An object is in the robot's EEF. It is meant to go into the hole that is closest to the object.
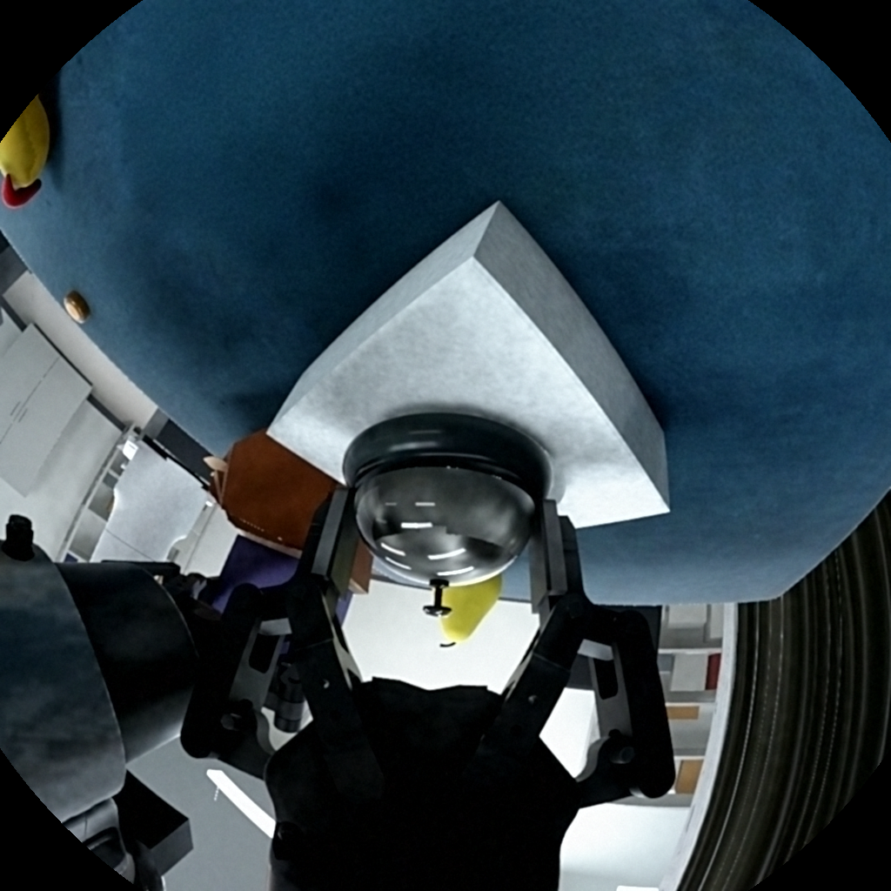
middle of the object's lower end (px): (447, 478)
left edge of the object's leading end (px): (344, 466)
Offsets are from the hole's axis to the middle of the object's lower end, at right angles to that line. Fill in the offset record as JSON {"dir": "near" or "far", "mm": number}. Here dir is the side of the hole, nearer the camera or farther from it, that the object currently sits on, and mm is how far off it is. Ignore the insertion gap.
{"dir": "near", "mm": 10}
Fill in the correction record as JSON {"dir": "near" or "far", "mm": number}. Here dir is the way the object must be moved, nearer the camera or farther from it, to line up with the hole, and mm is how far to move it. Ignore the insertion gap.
{"dir": "far", "mm": 10}
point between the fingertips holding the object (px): (445, 509)
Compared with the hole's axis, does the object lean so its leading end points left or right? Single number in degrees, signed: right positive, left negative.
-10
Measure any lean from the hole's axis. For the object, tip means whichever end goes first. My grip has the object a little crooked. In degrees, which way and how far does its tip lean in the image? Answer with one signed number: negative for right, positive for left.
10°
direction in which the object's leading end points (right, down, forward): [0.07, -0.82, 0.57]
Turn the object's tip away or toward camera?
toward
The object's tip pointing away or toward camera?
away
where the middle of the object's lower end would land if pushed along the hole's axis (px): (452, 461)
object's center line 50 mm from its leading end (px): (437, 606)
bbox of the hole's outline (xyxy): [374, 414, 566, 521]
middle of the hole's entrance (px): (467, 478)
